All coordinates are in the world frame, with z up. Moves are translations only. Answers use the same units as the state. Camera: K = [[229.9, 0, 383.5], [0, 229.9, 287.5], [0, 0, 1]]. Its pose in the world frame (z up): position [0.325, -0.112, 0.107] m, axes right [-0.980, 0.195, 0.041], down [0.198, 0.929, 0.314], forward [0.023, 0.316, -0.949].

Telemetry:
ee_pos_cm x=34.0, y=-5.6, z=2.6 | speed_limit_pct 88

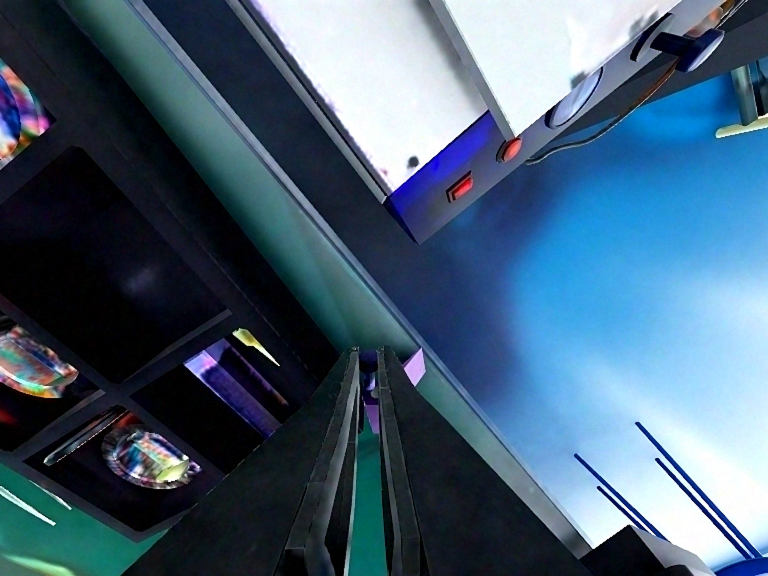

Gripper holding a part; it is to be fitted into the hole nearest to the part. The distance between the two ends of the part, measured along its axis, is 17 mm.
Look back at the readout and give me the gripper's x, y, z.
x=34.0, y=-5.6, z=2.6
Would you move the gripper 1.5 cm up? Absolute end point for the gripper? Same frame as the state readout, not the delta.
x=34.0, y=-5.6, z=4.1
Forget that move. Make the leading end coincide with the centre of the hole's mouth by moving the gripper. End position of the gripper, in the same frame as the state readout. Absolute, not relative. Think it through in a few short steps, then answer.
Now at x=34.0, y=-5.6, z=2.6
Move by x=-0.3, y=0.2, z=0.2
x: 34.0 - 0.3 = 33.7
y: -5.6 + 0.2 = -5.4
z: 2.6 + 0.2 = 2.8
Answer: x=33.7, y=-5.4, z=2.8
